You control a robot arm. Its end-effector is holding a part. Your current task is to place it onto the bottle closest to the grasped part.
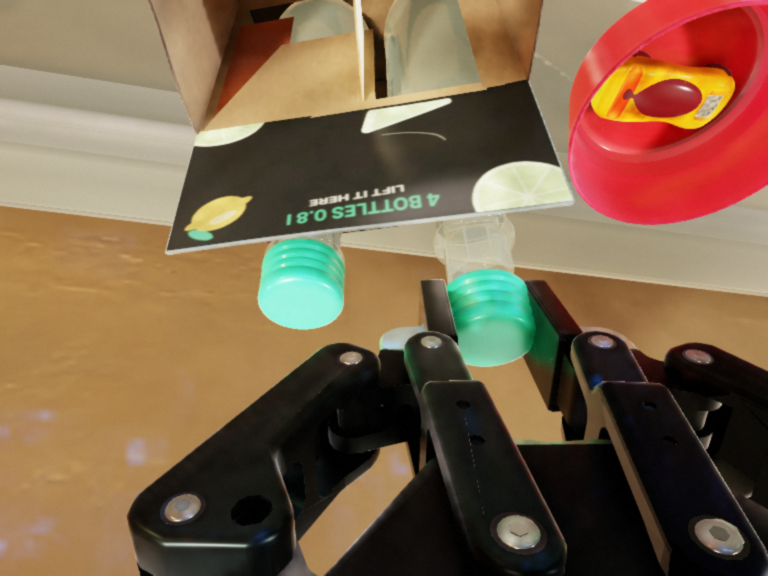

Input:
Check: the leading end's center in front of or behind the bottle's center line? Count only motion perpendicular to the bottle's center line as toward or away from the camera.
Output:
behind

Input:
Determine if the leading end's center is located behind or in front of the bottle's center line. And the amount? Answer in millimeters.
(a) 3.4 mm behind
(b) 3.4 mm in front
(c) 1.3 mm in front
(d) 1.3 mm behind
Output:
a
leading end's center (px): x=483, y=296
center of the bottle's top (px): x=480, y=279
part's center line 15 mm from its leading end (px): x=490, y=338
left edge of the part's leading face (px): x=439, y=303
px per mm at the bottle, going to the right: 3.4
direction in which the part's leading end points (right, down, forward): [-0.01, -0.76, 0.65]

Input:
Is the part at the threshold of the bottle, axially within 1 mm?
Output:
no
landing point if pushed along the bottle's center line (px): x=481, y=286
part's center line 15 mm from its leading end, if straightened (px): x=490, y=338
